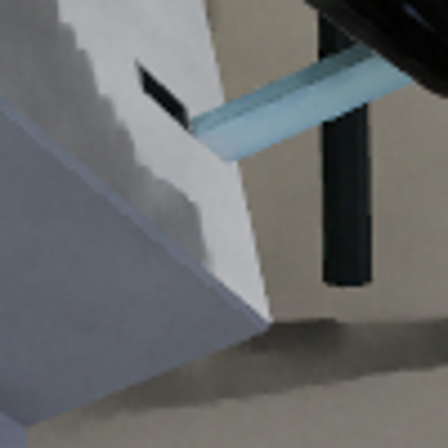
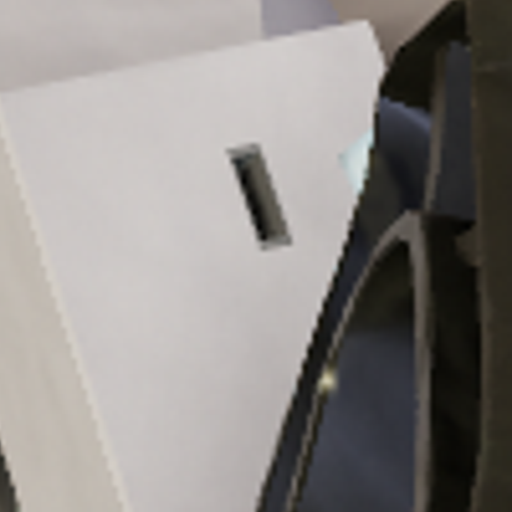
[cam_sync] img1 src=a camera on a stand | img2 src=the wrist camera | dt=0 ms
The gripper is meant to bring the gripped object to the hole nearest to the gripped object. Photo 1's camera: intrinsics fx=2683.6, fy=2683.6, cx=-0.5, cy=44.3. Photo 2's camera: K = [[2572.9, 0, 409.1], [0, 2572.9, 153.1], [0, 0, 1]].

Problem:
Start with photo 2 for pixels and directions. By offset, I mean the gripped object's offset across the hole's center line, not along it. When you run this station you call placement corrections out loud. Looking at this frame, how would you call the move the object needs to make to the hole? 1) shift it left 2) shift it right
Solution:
1
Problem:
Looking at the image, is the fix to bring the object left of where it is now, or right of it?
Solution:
The fix is to bring it left.
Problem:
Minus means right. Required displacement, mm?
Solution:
5.5 mm
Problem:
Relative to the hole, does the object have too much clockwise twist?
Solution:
No.
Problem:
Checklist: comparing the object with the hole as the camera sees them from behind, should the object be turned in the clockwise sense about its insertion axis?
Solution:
Yes
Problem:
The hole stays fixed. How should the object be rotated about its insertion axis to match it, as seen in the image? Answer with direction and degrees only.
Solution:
clockwise 7 degrees
